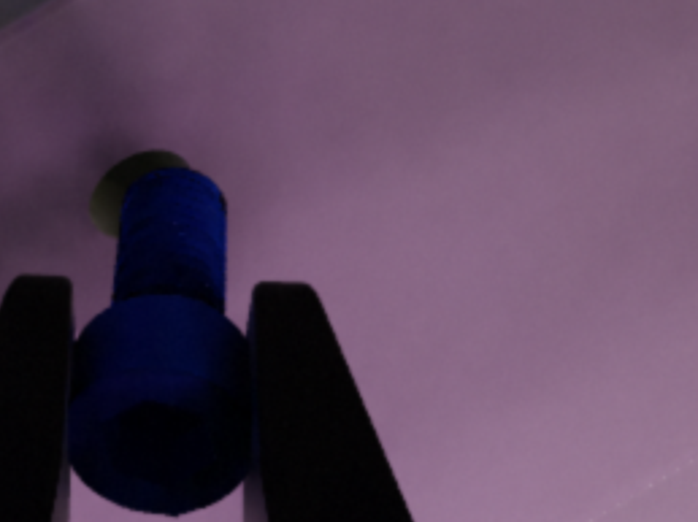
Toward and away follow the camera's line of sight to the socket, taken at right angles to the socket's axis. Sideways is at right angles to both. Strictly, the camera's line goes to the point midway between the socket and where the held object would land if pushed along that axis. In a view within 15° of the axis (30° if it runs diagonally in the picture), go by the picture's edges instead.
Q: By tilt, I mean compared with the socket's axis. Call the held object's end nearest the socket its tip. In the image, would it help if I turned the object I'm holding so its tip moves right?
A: No
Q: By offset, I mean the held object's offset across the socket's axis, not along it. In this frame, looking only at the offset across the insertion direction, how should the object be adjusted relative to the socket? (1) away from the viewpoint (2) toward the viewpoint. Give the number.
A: 1
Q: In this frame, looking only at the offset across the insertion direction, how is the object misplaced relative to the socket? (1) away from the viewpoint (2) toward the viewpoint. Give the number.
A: 2
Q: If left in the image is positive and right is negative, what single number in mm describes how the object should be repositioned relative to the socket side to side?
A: +1.7 mm
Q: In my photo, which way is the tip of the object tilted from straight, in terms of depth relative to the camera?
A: Away from the camera
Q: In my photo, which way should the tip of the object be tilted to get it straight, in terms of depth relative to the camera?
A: Toward the camera
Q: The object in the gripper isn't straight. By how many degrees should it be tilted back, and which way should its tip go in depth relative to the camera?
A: 19°, tip toward the camera
